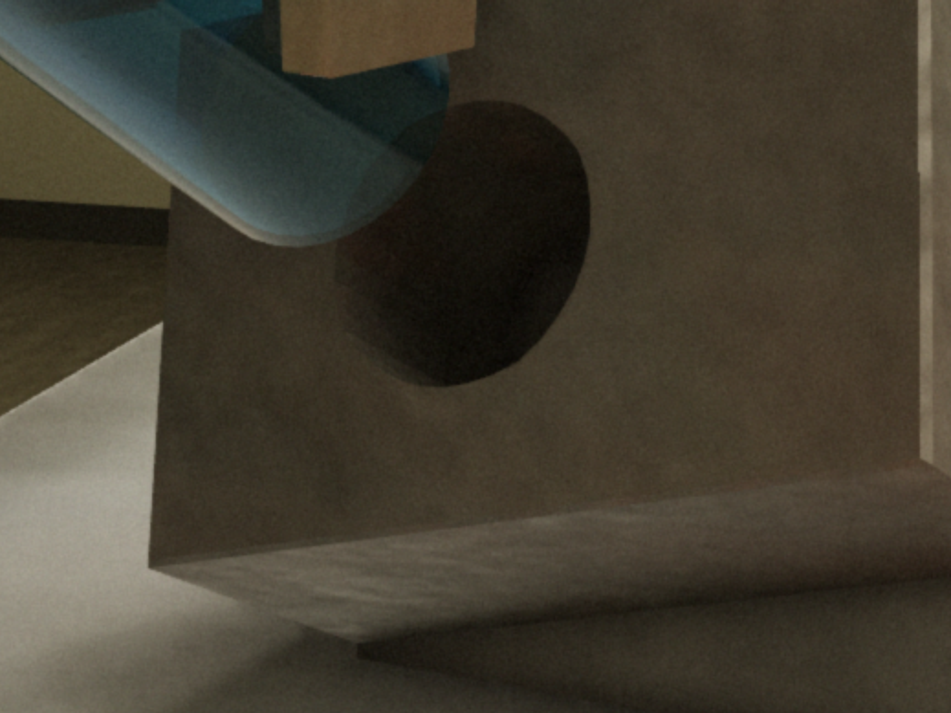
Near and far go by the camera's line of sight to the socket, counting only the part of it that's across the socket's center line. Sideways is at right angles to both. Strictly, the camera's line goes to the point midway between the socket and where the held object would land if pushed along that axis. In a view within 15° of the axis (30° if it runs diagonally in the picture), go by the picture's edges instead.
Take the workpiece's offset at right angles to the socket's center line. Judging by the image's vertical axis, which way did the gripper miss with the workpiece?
Up

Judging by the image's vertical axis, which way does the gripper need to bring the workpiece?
Down

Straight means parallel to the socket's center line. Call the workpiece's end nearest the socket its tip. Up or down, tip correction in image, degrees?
Up 3°

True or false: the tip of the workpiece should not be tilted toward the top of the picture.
False

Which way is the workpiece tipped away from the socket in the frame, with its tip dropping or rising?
dropping

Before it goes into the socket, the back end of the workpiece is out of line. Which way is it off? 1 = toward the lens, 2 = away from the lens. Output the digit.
1

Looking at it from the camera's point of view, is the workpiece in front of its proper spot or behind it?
behind

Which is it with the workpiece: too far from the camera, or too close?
Too far from the camera, 2 mm.
